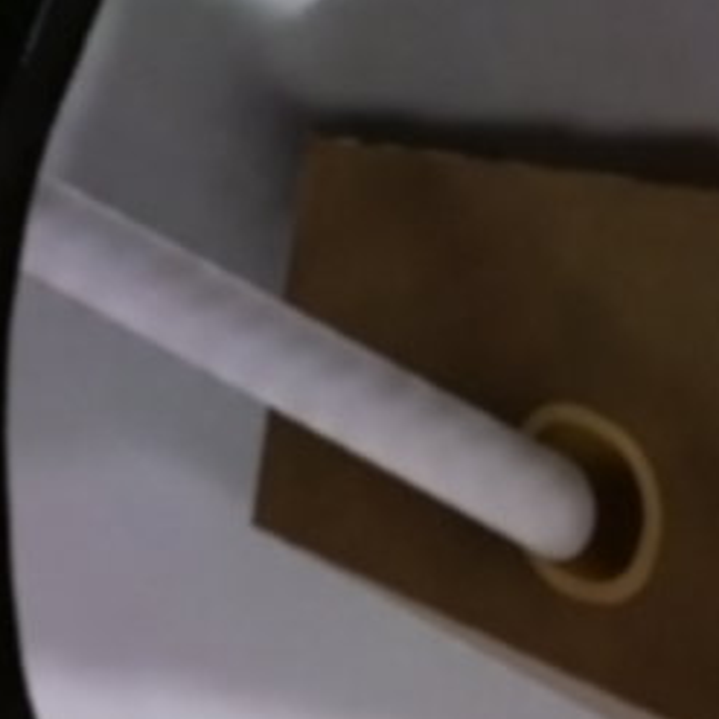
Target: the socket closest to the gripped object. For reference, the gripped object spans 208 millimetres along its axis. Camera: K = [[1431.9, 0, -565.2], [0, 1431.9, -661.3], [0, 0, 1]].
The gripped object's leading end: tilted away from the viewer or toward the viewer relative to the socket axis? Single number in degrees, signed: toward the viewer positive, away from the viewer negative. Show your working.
Leading end at x=553, y=505
30 mm back along its center line: x=250, y=340
If it were straight, that would be at x=252, y=340
The difference has a component of 2.1 px away from the viewer
At about 9.41 px/mm, that's 2.1 / 9.41 = 0.2 mm
Its back end leans asin(0.2 / 30) = 0° that way
=> 0
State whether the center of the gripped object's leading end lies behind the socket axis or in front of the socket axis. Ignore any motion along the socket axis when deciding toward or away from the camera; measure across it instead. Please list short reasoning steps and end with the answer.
Leading end at x=553, y=505, socket at x=580, y=499
Gap along the axis ≈ 0.5 mm
Pushed straight in, it lands at x=557, y=508
Its miss has a component of 21.0 px away from the viewer
Scale that way ≈ 12.18 px/mm
Offset = 21.0 / 12.18 = 1.7 mm
=> Behind
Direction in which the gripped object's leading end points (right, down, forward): [0.88, 0.48, 0.01]
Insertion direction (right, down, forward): [0.87, 0.48, 0.02]
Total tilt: 0°
